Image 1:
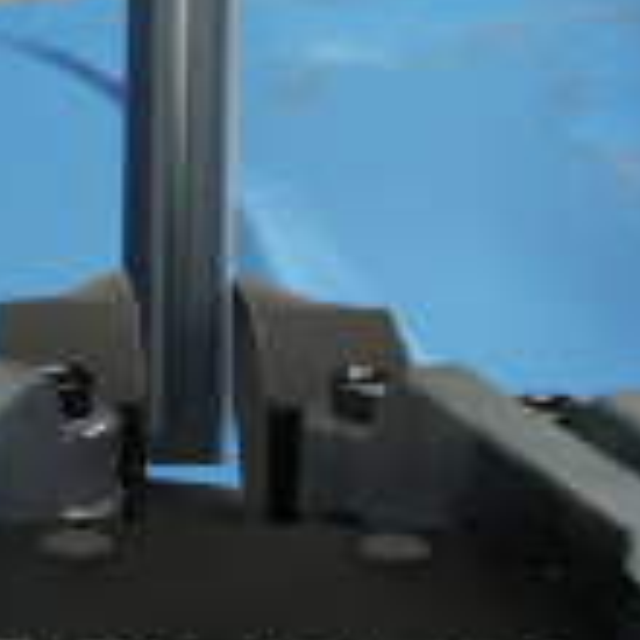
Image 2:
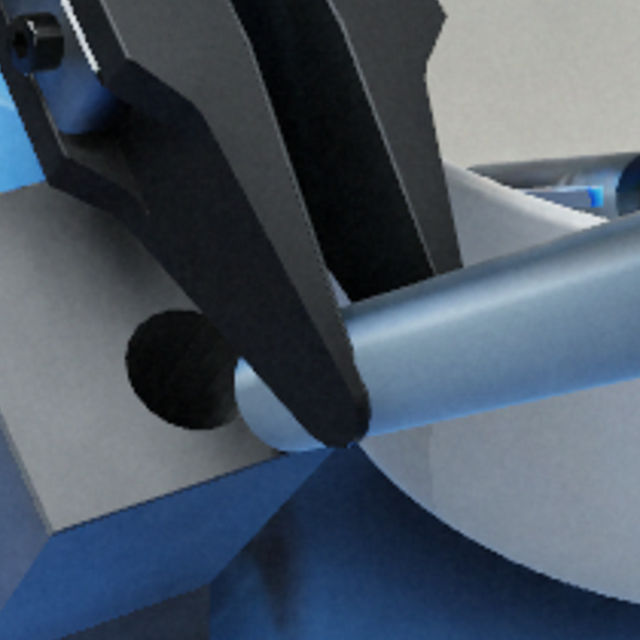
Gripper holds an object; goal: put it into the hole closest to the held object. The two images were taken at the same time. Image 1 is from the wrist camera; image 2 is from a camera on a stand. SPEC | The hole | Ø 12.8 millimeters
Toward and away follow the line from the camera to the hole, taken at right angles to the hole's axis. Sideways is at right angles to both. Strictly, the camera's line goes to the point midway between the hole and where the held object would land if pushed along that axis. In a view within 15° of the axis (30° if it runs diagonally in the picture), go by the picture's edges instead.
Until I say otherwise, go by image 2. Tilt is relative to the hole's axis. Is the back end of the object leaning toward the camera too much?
Yes

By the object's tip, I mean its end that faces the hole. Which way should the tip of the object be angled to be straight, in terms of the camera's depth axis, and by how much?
Toward the camera, 5°

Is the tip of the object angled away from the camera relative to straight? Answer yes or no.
yes

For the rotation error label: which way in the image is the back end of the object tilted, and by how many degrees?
Right, 19°

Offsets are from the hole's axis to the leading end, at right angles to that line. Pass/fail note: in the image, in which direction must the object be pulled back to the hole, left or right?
Left

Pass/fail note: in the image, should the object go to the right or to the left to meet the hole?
To the left
